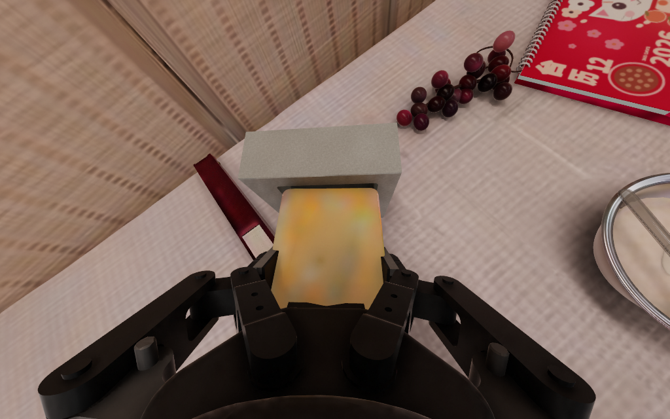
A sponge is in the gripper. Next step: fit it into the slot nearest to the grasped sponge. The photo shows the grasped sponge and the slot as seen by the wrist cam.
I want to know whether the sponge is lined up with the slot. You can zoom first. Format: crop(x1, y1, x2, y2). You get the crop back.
crop(210, 130, 410, 330)
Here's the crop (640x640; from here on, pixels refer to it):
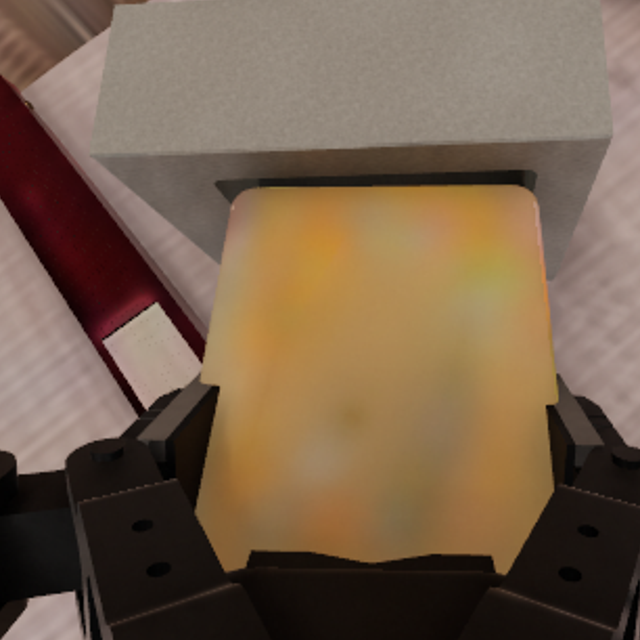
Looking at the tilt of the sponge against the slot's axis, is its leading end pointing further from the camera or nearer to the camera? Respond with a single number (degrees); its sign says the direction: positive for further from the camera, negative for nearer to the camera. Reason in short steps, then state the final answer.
If it were straight, the sponge would be seen about 69° from end-on
It's seen about 56° from end-on
Its rear end leans 69 - 56 = 13° nearer to the camera, so its leading end points further from the camera
So: 13
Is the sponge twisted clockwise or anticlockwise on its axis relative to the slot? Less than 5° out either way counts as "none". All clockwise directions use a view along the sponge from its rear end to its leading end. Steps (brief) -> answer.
Across its leading end, its midline runs from (247,219) to (529,216)
Matched to the slot, that would run from (249,223) to (530,212)
So it's rolled about 3° clockwise
So: none
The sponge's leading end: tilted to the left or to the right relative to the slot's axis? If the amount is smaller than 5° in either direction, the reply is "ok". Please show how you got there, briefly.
Leading end at (387,217)
50 mm back along its center line: (380,406)
If it were straight, that would be at (383,416)
The difference has a component of 3.4 px to the left
At about 4.38 px/mm, that's 3.4 / 4.38 = 0.8 mm
Its rear end leans asin(0.8 / 50) = 1° that way, so its leading end points to the right
So: ok
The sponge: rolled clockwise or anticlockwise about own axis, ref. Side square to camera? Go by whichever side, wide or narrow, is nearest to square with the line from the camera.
Anticlockwise
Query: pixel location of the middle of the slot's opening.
(379,203)
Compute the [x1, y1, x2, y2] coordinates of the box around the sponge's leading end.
[243, 180, 527, 249]
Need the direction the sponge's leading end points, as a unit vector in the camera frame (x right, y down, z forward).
[0.02, -0.86, 0.51]
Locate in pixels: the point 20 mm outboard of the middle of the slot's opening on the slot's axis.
(378,278)
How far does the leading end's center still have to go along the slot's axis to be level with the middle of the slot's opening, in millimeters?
3.6 mm
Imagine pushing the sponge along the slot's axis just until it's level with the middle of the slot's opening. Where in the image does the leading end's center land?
(387,204)
